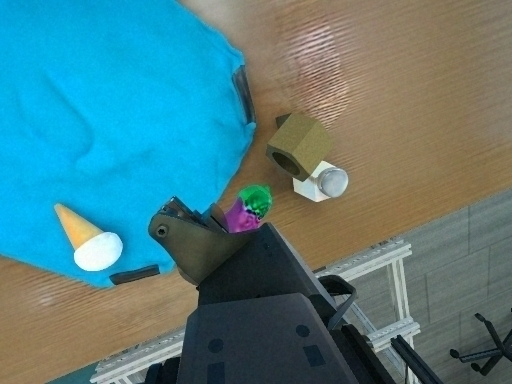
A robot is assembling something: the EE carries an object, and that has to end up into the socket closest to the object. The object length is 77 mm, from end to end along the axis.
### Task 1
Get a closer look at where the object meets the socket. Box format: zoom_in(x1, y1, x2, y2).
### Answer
zoom_in(190, 130, 320, 260)
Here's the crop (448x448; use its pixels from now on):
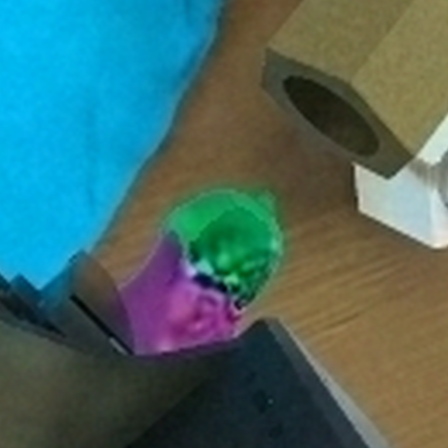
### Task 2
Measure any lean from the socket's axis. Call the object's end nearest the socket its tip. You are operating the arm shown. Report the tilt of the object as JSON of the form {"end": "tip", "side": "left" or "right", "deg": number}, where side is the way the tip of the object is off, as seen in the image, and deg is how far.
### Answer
{"end": "tip", "side": "right", "deg": 4}
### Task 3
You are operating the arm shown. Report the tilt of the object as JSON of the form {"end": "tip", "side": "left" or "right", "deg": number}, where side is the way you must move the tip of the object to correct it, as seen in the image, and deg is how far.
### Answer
{"end": "tip", "side": "left", "deg": 4}
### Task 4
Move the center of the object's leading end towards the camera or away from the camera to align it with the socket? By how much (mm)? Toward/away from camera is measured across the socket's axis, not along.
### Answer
Unclear from this view: probably between 0 mm and 11 mm away. A closer look or another angle would help.
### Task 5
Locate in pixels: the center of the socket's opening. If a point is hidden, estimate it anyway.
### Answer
[330, 118]
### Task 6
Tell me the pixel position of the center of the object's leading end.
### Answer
[270, 195]
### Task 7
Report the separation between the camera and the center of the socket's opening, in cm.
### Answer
17.4 cm
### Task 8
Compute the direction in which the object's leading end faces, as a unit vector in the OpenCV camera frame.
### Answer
[0.67, -0.73, 0.13]
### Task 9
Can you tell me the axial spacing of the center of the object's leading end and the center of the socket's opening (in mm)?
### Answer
26 mm
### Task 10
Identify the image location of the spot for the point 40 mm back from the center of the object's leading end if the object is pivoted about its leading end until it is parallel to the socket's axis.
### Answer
[161, 332]
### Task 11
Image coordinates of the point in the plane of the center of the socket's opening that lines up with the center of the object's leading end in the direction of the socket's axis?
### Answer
[335, 112]
